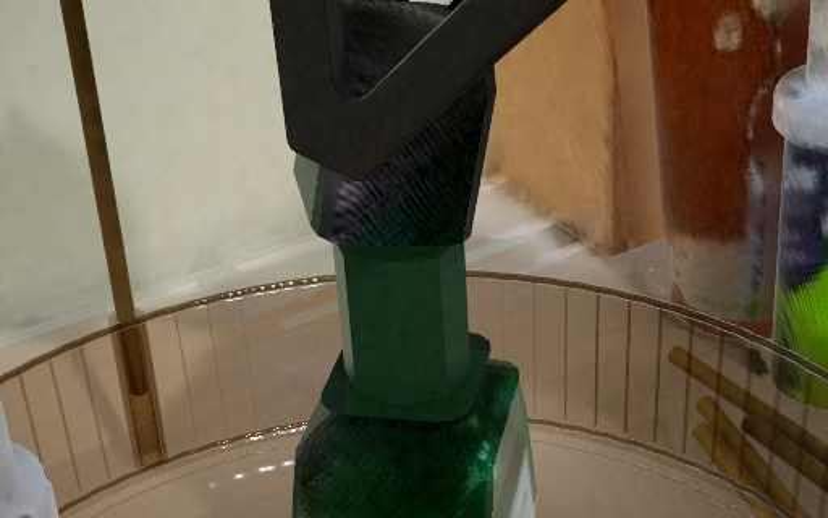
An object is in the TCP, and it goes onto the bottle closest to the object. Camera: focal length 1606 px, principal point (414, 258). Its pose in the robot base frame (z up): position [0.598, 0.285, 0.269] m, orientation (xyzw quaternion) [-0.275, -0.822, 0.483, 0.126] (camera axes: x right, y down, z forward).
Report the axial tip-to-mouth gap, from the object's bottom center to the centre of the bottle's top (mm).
7 mm
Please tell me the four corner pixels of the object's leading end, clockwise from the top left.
(287, 154), (438, 157), (479, 245), (316, 245)
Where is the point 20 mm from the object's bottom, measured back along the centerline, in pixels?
(397, 100)
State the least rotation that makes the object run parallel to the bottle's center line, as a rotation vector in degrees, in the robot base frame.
[9, 8, 0]
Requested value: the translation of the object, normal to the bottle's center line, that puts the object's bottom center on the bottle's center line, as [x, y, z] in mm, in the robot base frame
[-1.4, 2.5, 0.0]
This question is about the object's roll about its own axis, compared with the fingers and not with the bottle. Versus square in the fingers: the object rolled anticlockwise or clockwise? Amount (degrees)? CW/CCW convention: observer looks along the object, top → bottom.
Anticlockwise, 31°
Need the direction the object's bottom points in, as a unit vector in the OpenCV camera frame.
[-0.15, 0.83, 0.54]
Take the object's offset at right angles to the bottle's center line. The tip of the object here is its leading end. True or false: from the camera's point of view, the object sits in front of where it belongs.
False
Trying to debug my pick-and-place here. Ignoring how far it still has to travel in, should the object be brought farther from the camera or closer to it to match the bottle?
Closer
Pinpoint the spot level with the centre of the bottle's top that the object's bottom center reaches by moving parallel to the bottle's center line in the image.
(383, 230)
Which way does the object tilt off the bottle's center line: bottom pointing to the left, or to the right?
Left
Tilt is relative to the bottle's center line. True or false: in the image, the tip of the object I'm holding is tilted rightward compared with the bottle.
False
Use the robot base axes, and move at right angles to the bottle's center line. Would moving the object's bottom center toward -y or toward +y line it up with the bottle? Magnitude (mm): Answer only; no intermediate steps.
+y, 3 mm
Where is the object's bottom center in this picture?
(380, 198)
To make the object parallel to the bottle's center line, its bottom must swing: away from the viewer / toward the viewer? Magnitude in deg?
Toward, 4°
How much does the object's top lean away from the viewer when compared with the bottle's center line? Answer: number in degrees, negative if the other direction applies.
-4
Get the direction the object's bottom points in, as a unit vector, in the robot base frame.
[0.14, -0.16, -0.98]
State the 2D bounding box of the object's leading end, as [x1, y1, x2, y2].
[287, 154, 479, 245]
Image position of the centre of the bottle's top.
(397, 233)
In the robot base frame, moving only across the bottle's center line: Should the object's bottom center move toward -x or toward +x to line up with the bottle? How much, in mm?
-x, 1 mm
